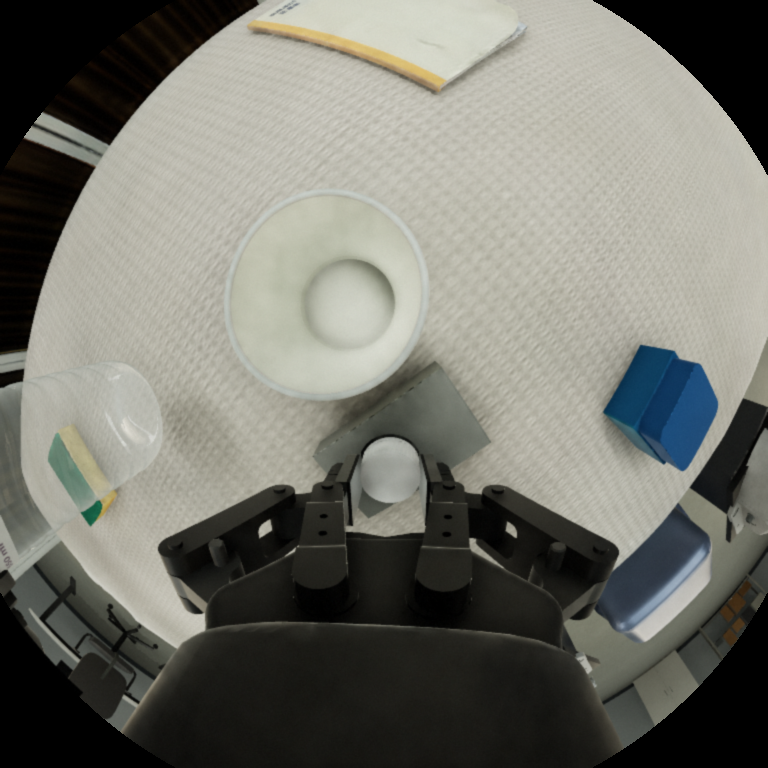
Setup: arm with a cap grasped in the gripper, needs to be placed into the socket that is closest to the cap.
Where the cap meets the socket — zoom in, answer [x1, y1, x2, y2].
[330, 390, 460, 520]
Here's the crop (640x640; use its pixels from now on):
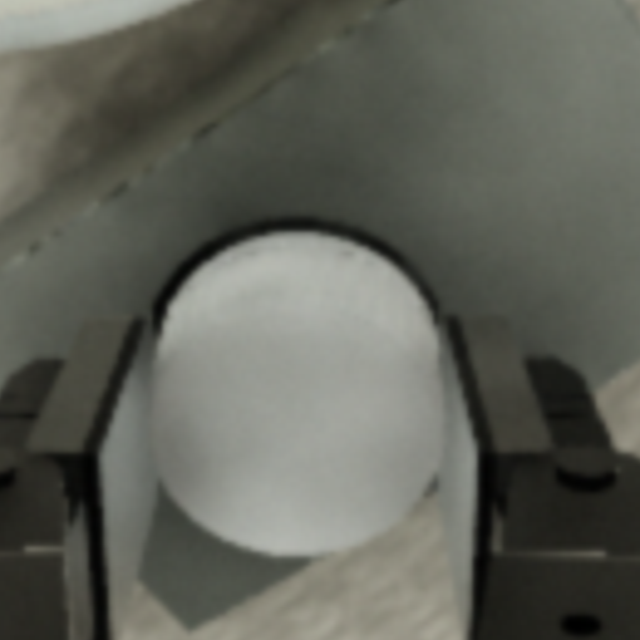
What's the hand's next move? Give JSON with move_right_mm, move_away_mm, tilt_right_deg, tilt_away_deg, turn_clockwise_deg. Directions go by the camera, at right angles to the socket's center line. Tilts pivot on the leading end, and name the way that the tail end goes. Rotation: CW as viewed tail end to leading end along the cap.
{"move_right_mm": -0.3, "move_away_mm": 0.1, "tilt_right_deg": 1, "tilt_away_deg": 2, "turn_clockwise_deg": 0}
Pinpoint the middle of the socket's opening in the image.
(296, 357)
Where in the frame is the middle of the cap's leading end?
(298, 361)
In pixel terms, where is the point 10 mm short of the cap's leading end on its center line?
(296, 401)
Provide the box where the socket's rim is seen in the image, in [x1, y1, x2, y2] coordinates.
[144, 218, 447, 484]
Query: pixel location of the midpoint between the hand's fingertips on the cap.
(295, 424)
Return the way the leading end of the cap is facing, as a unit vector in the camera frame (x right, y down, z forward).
[0.04, -0.19, 0.98]
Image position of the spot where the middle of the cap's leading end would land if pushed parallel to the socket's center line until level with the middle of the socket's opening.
(298, 356)
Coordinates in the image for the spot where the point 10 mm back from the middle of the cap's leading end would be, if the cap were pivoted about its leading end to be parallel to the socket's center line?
(298, 403)
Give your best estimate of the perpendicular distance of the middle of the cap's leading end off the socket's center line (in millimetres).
0.3
